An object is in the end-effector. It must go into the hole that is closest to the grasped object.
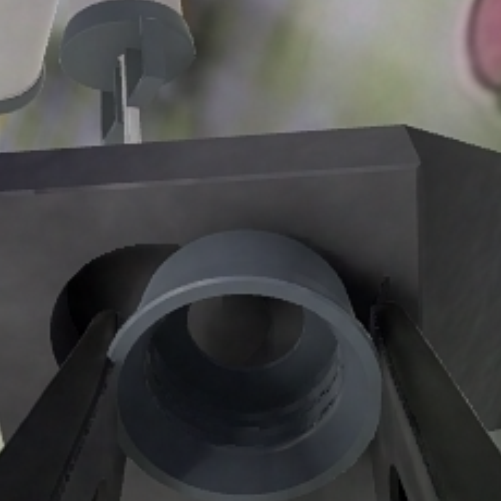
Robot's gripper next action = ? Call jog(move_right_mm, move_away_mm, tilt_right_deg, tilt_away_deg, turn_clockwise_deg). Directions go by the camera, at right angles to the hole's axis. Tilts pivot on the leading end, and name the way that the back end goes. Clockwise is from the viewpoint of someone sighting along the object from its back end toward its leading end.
jog(-11.9, 7.0, -1, 0, 0)
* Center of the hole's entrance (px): (162, 340)
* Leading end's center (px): (246, 318)
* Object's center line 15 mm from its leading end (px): (243, 398)
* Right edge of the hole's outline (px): (274, 354)
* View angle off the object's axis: 39 degrees
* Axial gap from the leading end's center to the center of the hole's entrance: 1 mm
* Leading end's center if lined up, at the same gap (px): (161, 346)
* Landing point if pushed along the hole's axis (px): (246, 312)
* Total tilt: 1 degree
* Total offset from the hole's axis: 14 mm
